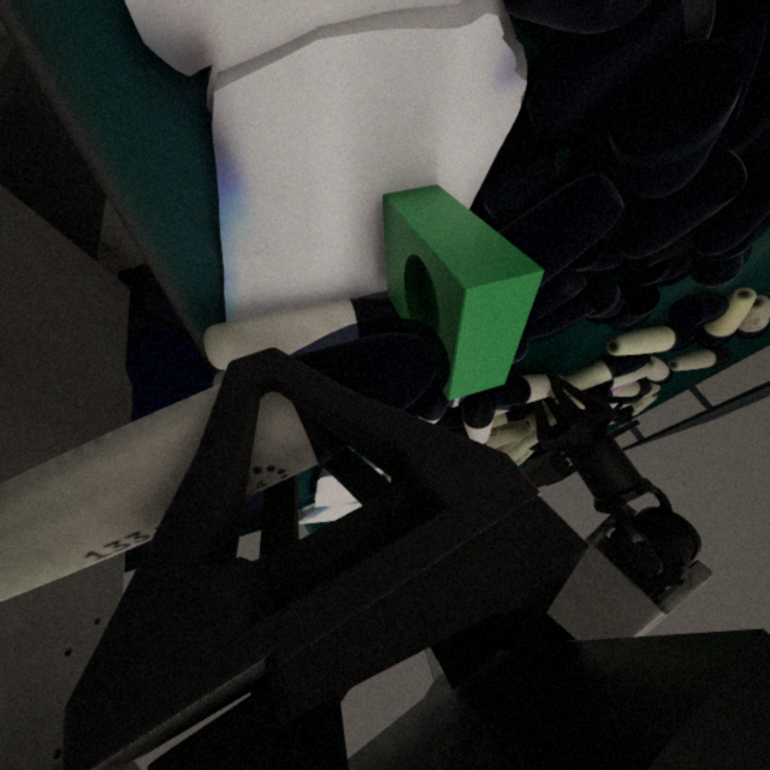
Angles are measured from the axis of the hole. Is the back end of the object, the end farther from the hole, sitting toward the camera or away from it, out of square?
Toward the camera
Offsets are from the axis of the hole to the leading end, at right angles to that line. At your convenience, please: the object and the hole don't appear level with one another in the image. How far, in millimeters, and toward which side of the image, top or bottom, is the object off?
Toward the bottom, 21 mm
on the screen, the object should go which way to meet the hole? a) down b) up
b
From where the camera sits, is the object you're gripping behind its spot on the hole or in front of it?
In front
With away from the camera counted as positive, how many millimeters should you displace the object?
21 mm
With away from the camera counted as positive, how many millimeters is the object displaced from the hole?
-21 mm
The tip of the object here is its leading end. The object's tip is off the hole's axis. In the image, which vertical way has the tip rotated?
Up
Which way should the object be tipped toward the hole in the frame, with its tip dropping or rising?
dropping
